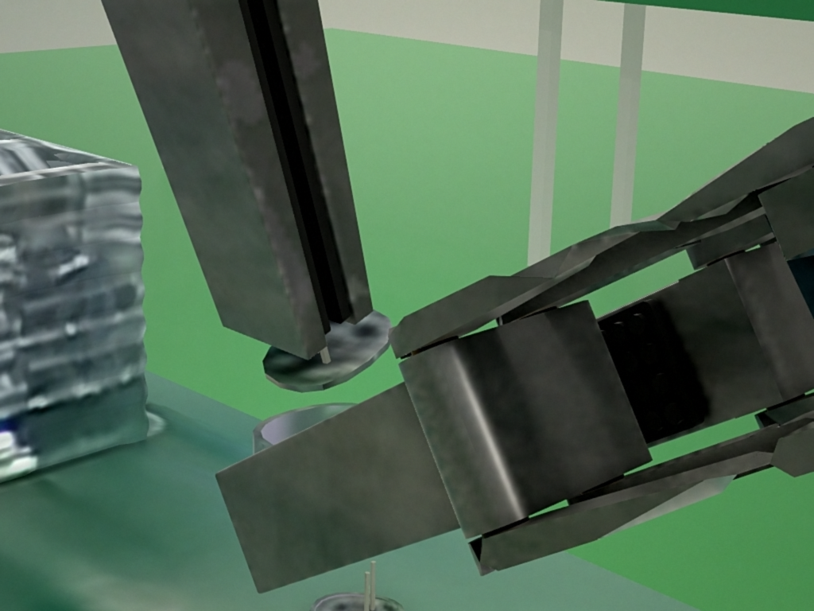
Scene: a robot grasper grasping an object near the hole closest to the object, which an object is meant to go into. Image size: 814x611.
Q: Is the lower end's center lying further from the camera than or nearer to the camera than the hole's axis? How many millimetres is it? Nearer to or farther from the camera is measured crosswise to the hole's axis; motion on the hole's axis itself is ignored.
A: 0.1 mm further
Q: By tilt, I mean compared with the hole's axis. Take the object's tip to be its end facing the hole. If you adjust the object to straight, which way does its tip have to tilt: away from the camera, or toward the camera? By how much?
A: Toward the camera, 15.3 degrees
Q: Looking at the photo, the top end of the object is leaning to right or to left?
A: left
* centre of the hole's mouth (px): [329, 429]
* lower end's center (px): [329, 350]
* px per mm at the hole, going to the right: 5.7
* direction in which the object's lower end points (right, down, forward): [0.19, 0.83, 0.53]
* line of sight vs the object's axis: 57.1°
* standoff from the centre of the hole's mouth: 14.6 mm
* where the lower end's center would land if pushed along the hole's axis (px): [328, 429]
